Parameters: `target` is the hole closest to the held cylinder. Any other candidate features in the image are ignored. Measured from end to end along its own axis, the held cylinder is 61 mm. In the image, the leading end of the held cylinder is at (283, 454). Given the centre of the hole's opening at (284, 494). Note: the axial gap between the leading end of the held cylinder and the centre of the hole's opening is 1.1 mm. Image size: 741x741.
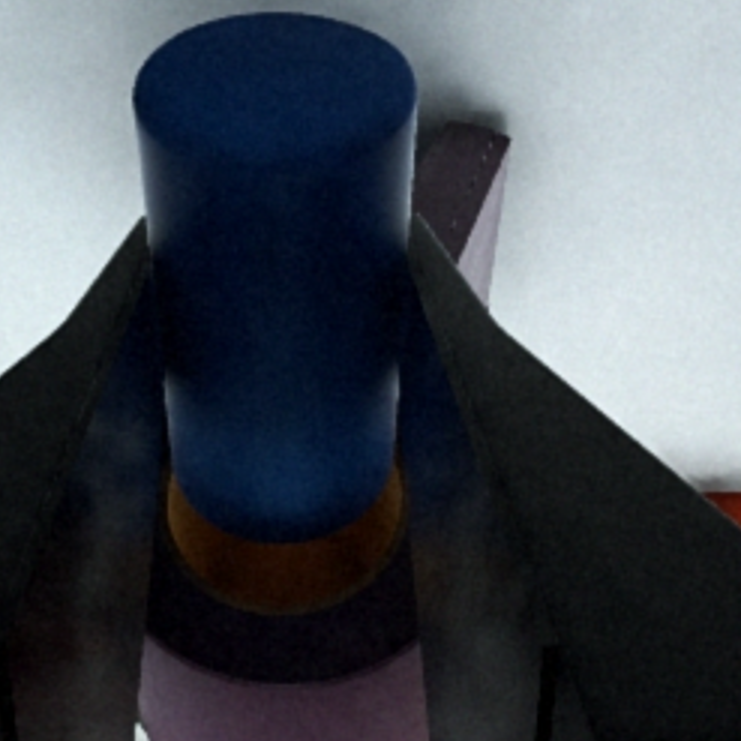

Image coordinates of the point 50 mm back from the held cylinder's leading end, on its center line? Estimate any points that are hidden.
(278, 161)
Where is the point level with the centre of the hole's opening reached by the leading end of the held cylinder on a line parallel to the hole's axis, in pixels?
(283, 458)
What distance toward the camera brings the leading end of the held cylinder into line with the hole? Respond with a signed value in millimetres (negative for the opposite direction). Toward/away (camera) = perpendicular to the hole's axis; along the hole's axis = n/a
5.5
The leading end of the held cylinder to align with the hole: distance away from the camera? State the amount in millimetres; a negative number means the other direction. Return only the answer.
-5.5
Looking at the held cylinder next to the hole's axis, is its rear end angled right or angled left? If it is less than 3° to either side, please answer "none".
none
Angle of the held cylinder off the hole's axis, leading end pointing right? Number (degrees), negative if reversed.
-1
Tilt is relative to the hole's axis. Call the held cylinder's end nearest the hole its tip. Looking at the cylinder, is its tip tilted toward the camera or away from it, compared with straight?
toward
